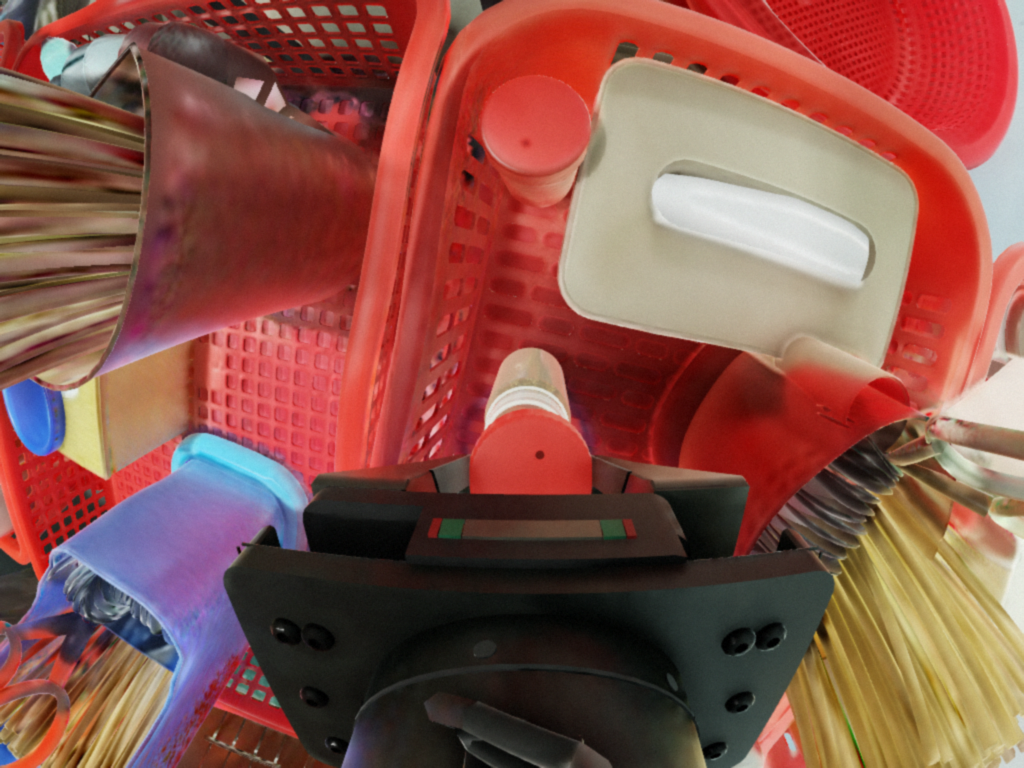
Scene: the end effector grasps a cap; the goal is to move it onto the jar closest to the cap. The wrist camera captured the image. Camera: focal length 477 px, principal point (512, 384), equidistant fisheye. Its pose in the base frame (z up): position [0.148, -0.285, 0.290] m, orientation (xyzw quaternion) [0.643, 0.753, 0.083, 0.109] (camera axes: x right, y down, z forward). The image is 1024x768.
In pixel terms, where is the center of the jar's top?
(525, 440)

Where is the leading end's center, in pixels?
(530, 467)

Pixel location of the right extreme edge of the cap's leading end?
(590, 470)

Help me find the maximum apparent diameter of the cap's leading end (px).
119 px

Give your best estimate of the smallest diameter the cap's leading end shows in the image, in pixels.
115 px

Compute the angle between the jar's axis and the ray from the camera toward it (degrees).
22°

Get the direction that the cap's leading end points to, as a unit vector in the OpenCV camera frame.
[0.04, -0.05, 1.00]

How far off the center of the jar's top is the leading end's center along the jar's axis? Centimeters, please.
2.7 cm

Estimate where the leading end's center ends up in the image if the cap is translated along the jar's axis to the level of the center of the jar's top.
(532, 439)

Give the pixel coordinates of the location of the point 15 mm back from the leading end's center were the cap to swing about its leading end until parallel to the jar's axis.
(529, 486)

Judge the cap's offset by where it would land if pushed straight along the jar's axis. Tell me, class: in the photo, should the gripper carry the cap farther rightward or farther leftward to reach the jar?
It should carry it farther leftward.

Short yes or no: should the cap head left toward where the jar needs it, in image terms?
Yes

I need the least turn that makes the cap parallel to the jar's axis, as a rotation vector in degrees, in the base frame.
[-1, 13, 0]

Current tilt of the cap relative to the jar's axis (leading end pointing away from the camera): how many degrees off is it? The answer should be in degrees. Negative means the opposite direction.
13

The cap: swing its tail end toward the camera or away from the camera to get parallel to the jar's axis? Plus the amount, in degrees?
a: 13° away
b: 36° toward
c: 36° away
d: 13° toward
a

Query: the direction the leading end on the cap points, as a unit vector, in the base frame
[0.22, 0.02, -0.97]

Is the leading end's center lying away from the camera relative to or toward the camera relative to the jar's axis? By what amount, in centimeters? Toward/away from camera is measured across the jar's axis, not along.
0.0 cm

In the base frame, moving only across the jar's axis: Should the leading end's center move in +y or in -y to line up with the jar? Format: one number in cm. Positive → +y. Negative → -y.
-0.2

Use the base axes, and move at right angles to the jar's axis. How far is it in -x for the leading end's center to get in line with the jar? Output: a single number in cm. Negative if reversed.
-0.1

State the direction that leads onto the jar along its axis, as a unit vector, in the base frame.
[0.00, 0.00, -1.00]
